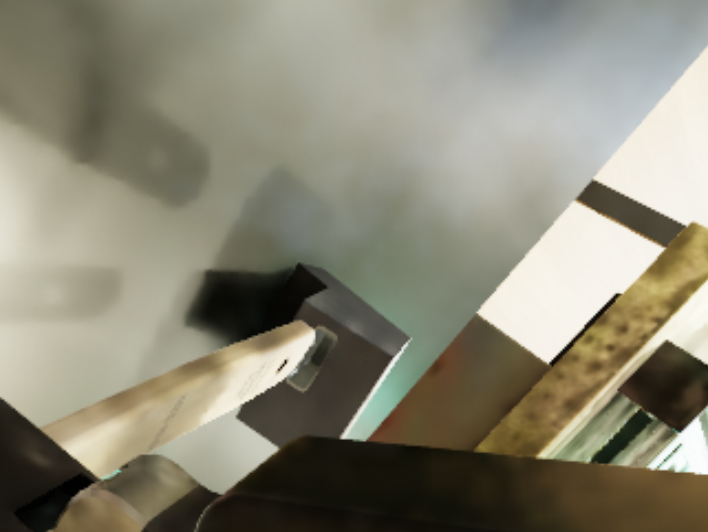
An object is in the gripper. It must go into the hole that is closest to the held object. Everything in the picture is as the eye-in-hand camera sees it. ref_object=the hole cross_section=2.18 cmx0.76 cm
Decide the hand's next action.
Tilt the object's back end 4° right, pivoting on its leading end. Twist it 3° counterclockwise, as seen from its back end. Move the object 1 mm left and 8 mm down in the image. Then slide it straight in.
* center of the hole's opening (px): (311, 359)
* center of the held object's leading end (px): (297, 346)
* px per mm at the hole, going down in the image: 2.9
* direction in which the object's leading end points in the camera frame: [0.47, -0.16, 0.87]
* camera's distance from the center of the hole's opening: 26.7 cm
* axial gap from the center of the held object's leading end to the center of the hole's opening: 20 mm
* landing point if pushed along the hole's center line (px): (313, 335)
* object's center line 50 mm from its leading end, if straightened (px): (243, 383)
